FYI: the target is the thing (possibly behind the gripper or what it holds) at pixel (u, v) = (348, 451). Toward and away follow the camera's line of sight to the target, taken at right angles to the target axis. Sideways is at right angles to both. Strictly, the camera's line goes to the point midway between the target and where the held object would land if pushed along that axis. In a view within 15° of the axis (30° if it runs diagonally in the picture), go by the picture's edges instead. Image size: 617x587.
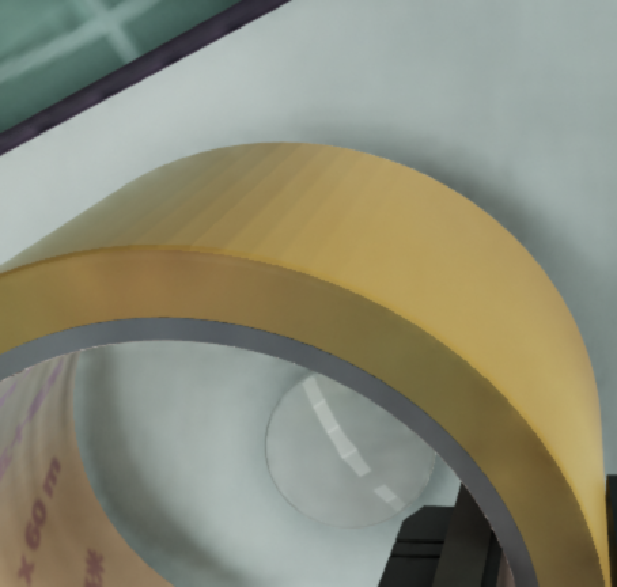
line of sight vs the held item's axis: 28.3°
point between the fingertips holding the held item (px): (560, 564)
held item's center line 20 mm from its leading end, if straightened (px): (288, 468)
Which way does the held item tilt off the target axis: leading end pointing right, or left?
right
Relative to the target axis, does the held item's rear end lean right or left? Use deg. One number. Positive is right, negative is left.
-1.5
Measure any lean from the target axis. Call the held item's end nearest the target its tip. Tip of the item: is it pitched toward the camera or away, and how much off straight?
Toward, 12.4°
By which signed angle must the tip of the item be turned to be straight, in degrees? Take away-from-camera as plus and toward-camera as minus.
+12.4°
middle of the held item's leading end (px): (304, 433)
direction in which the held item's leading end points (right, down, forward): [0.04, -0.32, 0.95]
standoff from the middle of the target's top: 10.7 mm
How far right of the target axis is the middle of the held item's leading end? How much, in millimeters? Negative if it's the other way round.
-7.9
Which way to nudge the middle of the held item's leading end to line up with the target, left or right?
right
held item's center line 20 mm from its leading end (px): (274, 493)
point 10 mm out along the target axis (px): (343, 467)
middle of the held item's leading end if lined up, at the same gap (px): (343, 469)
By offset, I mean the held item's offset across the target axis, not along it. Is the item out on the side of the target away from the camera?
No
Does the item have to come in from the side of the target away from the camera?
No
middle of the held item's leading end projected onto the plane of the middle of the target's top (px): (312, 417)
